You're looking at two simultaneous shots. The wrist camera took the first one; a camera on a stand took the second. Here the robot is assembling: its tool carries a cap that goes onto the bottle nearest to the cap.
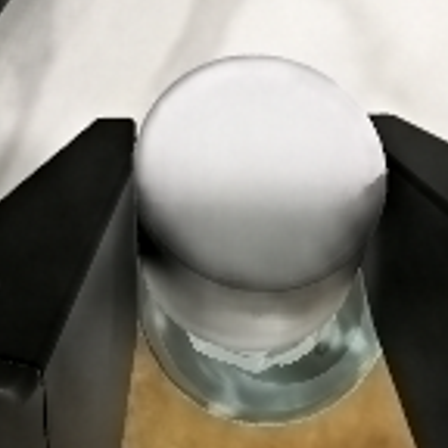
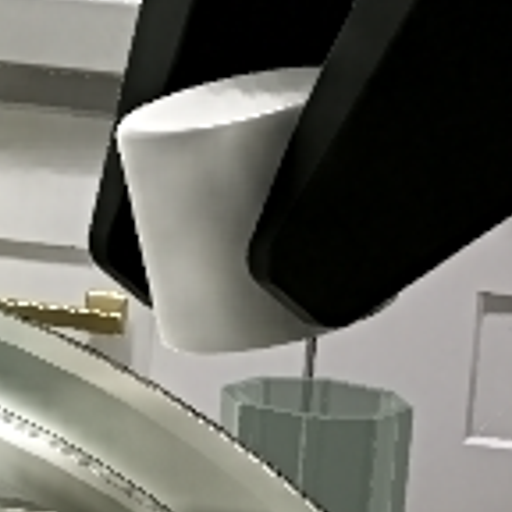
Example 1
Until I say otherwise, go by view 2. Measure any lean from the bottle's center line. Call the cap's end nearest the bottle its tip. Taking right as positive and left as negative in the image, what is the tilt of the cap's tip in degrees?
17°
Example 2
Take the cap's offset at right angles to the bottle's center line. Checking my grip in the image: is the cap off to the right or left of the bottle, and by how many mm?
Left, 3.9 mm
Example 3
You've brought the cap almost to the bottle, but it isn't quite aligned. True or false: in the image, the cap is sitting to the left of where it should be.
True
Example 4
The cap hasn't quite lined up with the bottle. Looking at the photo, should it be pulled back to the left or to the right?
It should be pulled back to the right.
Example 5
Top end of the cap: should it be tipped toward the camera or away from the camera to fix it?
away
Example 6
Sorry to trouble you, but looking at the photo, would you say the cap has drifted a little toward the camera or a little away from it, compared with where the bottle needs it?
toward
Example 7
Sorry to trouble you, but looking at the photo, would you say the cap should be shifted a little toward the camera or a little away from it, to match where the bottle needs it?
away
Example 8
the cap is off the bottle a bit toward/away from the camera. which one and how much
toward, 2.4 mm
